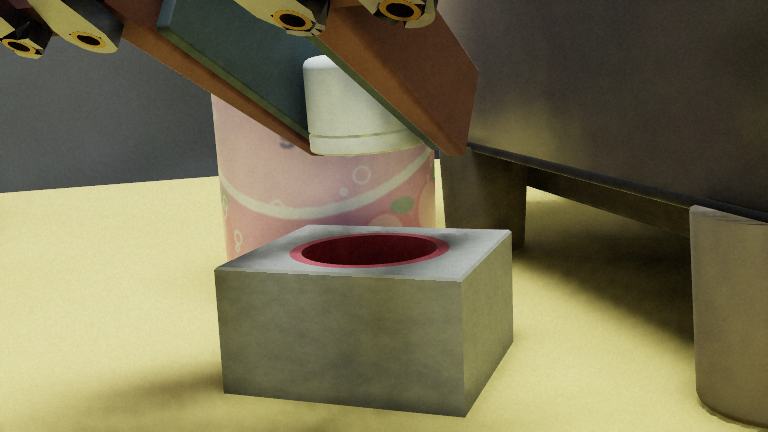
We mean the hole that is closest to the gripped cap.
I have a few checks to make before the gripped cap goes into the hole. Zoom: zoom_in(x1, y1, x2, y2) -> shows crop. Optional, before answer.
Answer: zoom_in(190, 0, 490, 300)
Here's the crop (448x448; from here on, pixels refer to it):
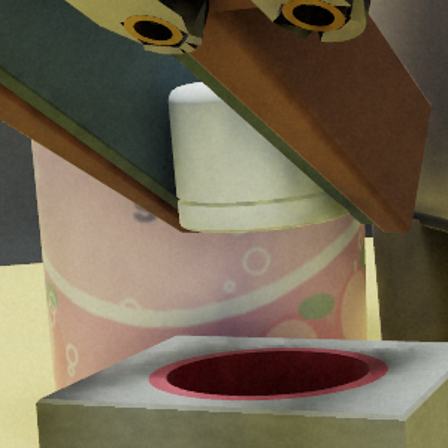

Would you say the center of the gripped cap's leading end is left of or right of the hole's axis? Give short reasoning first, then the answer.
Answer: Lower end at (269, 216), hole at (268, 371)
Gap along the axis ≈ 23.3 mm
Pushed straight in, it lands at (276, 369)
Its miss has a component of 7.8 px right
Scale that way ≈ 6.62 px/mm
Offset = 7.8 / 6.62 = 1.2 mm
So: Right

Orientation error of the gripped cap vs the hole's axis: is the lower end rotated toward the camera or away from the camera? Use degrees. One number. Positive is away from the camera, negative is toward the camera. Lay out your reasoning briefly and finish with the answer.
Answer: If it were straight, the gripped cap would be seen about 84° from end-on
It's seen about 81° from end-on
Its rear end leans 84 - 81 = 3° toward the camera, so its lower end points away from the camera
So: 3

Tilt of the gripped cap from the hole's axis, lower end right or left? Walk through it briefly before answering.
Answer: Lower end at (269, 216)
10 mm back along its center line: (262, 149)
If it were straight, that would be at (265, 148)
The difference has a component of 3.8 px left
At about 6.81 px/mm, that's 3.8 / 6.81 = 0.6 mm
Its rear end leans asin(0.6 / 10) = 3° that way, so its lower end points right
So: Right

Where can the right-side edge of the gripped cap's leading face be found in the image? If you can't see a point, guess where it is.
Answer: (357, 207)

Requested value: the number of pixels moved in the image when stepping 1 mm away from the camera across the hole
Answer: 1.4

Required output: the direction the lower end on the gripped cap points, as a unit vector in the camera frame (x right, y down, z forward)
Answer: [0.10, 0.97, 0.23]

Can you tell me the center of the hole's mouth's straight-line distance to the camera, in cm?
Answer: 19.8 cm
